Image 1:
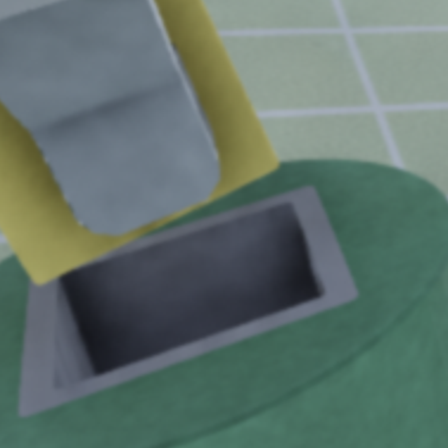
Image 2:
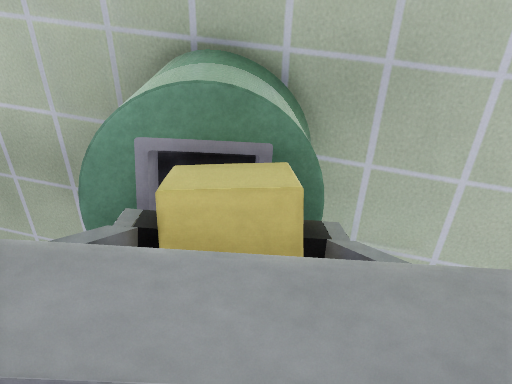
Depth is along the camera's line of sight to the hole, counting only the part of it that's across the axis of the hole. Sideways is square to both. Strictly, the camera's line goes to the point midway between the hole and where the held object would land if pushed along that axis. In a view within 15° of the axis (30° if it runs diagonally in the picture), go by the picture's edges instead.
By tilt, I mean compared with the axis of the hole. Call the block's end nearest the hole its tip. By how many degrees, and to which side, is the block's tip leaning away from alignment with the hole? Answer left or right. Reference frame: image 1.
9 degrees, right
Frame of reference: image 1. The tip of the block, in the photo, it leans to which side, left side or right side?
right
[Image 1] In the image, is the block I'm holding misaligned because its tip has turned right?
Yes
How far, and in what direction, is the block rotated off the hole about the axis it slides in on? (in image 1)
4 degrees counterclockwise
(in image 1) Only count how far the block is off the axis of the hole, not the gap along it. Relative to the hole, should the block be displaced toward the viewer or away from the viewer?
Toward the viewer
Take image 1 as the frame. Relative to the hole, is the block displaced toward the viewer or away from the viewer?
Away from the viewer
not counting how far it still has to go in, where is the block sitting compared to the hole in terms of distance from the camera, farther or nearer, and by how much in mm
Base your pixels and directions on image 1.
farther, 9.8 mm
